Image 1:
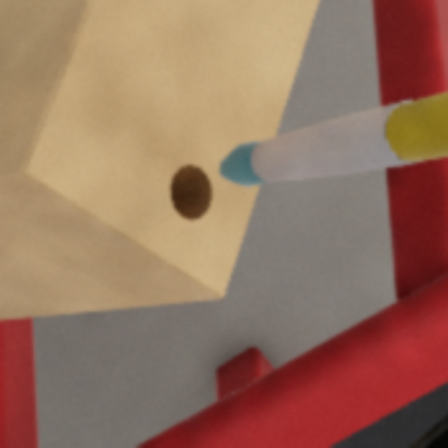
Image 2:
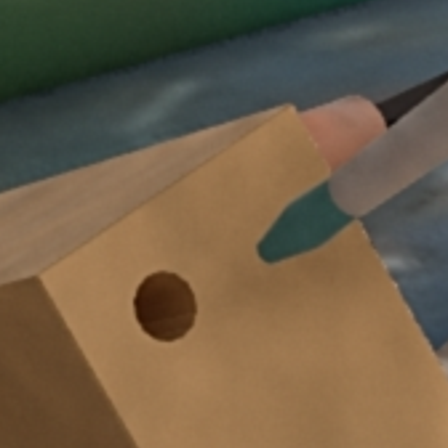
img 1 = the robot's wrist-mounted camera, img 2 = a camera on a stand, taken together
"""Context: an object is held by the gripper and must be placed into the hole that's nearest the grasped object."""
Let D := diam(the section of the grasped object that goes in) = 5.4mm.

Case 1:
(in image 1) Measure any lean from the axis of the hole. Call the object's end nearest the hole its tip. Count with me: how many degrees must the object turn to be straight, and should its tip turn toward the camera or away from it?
20 degrees, toward the camera.
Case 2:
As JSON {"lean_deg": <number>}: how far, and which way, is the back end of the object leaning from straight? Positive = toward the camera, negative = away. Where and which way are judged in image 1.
{"lean_deg": 20}
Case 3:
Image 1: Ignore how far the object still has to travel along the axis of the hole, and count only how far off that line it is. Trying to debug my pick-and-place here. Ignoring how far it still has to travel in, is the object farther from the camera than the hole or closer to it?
Closer
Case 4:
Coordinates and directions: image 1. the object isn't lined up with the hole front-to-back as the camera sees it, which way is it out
forward, toward the camera
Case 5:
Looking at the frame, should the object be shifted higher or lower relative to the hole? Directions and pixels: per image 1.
Lower
